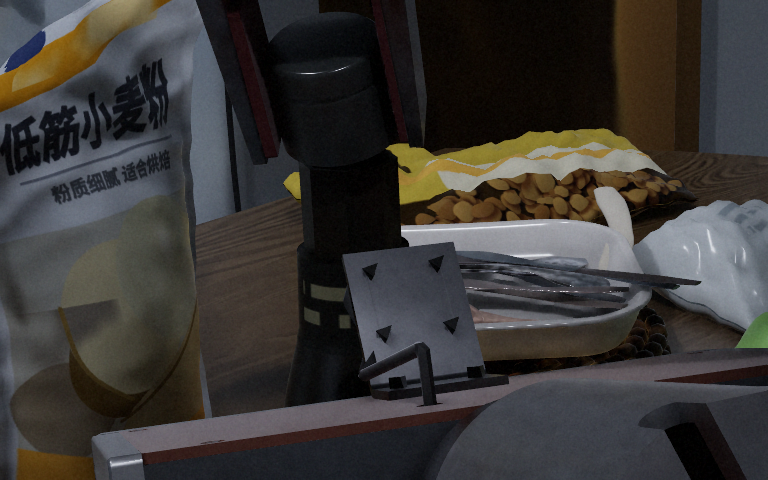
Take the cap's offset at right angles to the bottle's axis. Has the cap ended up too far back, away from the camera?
No
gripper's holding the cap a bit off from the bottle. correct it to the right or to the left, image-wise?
to the right
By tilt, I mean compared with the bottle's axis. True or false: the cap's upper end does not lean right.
true
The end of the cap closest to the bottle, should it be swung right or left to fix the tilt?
It should be swung left.
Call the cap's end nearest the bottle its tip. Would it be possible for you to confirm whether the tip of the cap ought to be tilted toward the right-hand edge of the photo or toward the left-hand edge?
It ought to be tilted toward the left-hand edge.
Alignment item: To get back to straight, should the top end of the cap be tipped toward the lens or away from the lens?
The top end should be tipped 20° away from the lens.
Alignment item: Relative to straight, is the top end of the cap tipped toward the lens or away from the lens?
The top end is tipped 20° toward the lens.
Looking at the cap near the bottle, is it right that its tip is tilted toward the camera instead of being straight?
No
